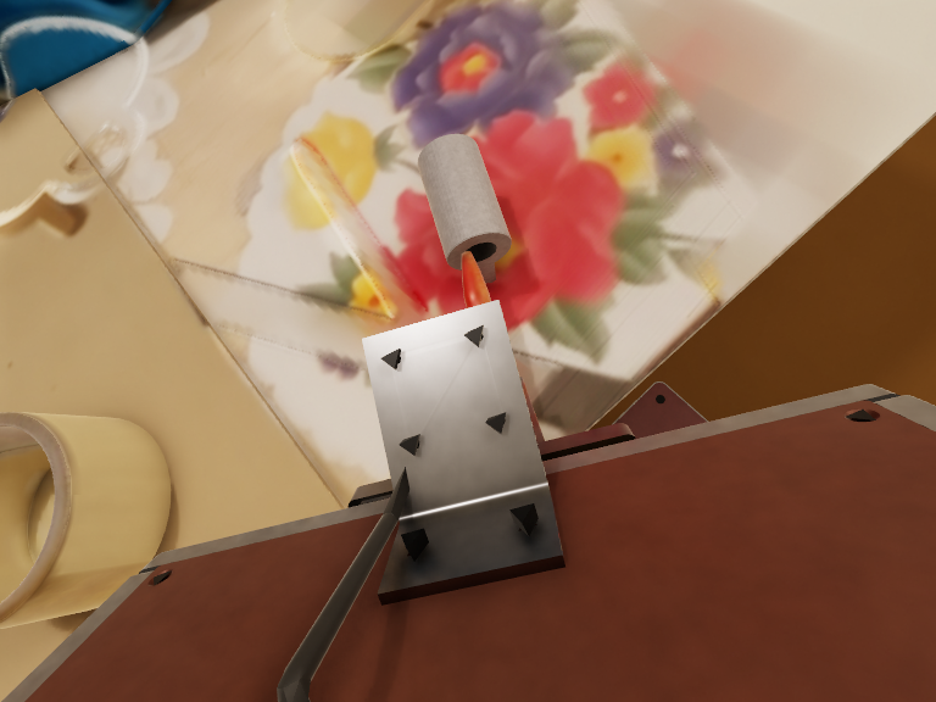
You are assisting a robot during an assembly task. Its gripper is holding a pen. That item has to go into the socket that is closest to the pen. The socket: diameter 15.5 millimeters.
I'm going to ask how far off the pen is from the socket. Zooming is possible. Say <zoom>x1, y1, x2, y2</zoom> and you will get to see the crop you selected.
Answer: <zoom>400, 190, 530, 320</zoom>
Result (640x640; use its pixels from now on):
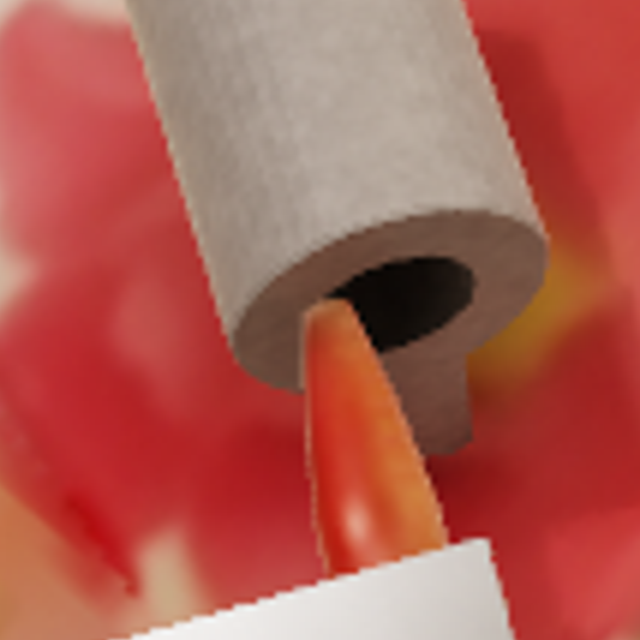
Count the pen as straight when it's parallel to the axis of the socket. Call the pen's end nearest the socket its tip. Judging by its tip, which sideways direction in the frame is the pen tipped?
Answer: Right
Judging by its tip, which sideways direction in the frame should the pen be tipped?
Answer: Left
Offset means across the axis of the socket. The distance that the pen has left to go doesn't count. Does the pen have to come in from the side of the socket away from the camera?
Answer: No
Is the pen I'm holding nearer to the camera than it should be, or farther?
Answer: It's nearer than it should be.
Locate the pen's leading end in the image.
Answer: (327, 313)
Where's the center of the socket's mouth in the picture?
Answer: (391, 307)
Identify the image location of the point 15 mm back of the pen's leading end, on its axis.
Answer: (365, 468)
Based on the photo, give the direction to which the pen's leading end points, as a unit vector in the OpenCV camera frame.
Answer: [-0.22, -0.94, 0.27]
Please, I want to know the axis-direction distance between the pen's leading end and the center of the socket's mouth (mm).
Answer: 1.3 mm
